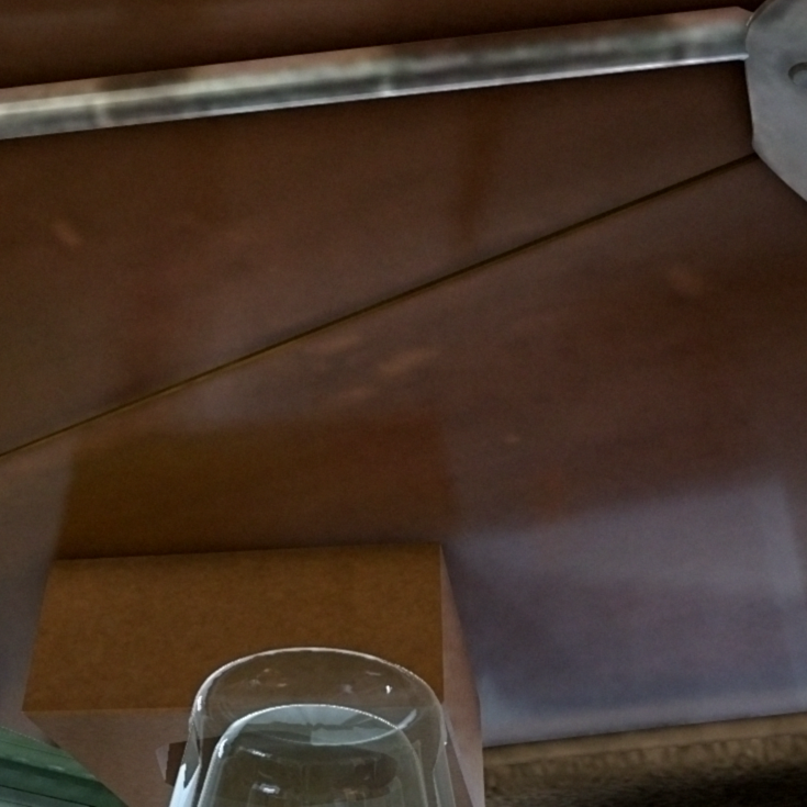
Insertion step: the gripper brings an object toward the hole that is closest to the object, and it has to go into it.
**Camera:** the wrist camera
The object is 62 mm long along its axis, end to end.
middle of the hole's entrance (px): (277, 772)
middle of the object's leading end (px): (318, 701)
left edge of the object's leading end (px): (197, 694)
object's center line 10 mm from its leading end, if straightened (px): (315, 772)
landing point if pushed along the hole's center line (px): (319, 682)

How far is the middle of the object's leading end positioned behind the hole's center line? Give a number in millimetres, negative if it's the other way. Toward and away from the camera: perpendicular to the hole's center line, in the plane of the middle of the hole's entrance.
-46.0

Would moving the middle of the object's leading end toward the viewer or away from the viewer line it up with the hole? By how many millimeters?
46.0 mm away

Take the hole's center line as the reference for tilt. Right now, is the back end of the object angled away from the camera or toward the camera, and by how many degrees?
Toward the camera, 6 degrees

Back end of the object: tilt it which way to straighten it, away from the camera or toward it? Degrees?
Away from the camera, 6°

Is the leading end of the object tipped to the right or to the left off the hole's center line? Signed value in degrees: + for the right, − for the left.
0

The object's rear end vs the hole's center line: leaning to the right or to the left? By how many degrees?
0°

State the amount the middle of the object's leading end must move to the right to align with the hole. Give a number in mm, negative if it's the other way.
-6.1

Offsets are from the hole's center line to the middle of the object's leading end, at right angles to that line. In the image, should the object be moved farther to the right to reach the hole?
No
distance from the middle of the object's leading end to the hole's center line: 46.4 mm
